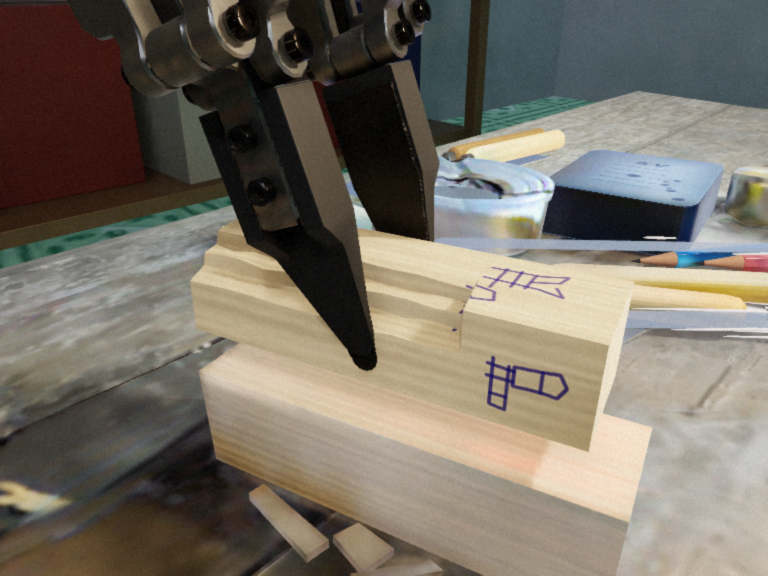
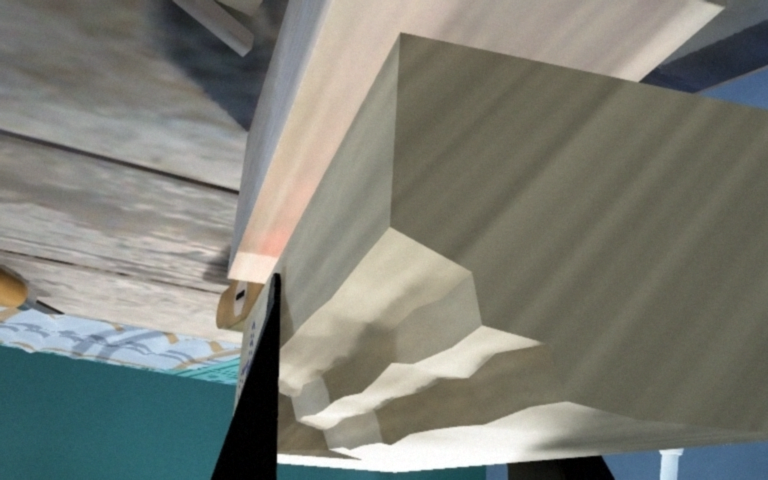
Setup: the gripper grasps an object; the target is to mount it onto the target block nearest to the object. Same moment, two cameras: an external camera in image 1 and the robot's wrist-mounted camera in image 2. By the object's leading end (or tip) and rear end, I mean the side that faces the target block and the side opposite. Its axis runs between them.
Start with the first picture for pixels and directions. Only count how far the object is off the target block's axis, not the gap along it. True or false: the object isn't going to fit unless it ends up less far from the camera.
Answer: True

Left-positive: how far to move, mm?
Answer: -4.1 mm

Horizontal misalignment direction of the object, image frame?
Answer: left
